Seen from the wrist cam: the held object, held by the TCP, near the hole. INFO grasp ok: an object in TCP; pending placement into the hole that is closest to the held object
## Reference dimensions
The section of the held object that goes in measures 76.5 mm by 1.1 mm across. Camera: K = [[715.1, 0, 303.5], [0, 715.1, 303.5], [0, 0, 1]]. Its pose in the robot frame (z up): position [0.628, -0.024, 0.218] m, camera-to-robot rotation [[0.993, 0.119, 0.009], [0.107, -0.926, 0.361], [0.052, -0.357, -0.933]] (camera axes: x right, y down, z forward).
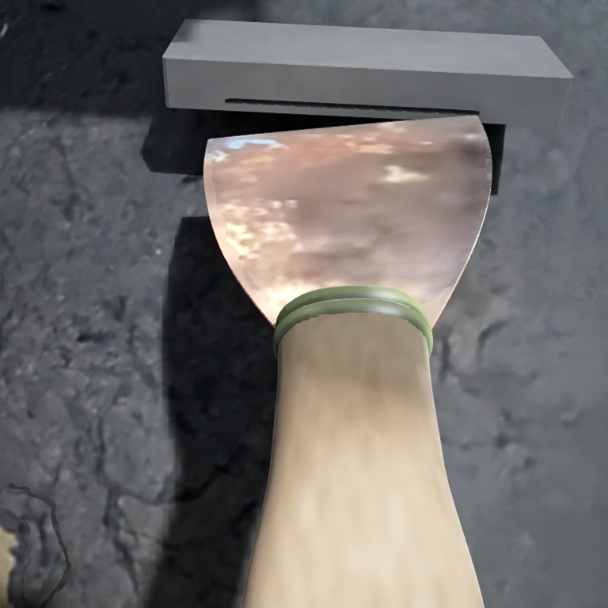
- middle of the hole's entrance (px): (352, 106)
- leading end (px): (341, 127)
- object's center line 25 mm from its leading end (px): (342, 164)
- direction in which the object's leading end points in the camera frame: [0.03, -0.59, 0.81]

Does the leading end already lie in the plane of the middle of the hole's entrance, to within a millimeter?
no
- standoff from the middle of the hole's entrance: 15.7 mm
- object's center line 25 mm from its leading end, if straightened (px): (342, 165)
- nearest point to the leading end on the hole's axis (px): (353, 127)
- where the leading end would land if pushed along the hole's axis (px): (340, 107)

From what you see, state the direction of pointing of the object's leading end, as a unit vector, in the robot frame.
[-0.03, 0.84, -0.54]

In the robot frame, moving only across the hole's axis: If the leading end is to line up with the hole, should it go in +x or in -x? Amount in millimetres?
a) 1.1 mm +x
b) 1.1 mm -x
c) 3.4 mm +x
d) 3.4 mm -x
c

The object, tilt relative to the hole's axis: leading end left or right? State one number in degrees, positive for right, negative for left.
0

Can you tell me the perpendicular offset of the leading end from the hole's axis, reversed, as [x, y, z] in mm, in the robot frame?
[3.4, 0.4, 0.3]

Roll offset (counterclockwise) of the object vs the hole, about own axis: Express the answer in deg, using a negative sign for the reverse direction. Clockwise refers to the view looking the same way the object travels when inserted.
8

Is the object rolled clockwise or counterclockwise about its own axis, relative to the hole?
counterclockwise

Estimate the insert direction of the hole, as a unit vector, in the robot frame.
[-0.03, 0.84, -0.54]
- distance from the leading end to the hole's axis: 3.5 mm
